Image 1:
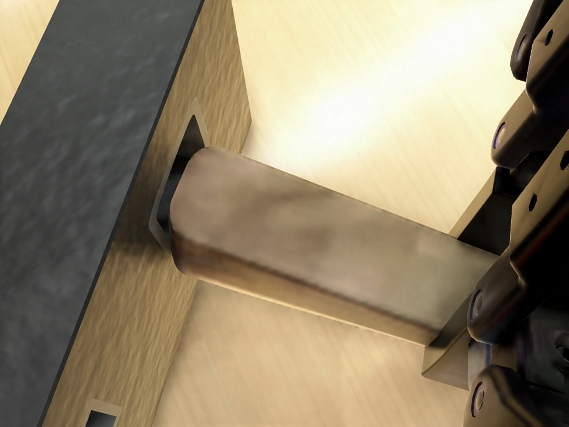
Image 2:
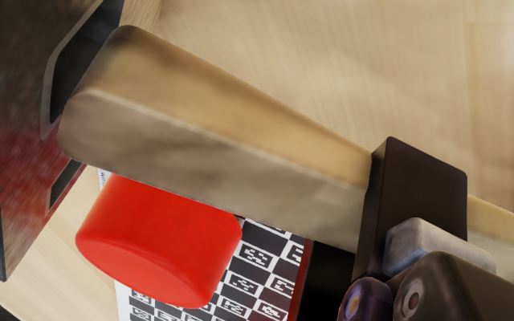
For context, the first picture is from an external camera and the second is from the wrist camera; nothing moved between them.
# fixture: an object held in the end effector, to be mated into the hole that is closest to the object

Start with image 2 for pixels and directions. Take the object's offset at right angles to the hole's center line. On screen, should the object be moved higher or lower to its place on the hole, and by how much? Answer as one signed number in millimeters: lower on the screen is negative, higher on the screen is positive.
+6 mm

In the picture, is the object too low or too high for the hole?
It's too low in the picture.

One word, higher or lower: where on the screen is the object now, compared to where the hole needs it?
lower

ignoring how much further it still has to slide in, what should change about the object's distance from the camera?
make it closer

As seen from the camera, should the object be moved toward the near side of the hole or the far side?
near

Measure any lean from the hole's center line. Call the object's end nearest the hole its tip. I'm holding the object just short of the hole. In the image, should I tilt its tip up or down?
Up

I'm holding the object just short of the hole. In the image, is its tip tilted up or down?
Down

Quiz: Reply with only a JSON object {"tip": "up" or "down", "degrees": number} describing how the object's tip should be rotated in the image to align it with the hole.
{"tip": "up", "degrees": 2.7}

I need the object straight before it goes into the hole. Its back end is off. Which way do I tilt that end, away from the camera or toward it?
Toward the camera.
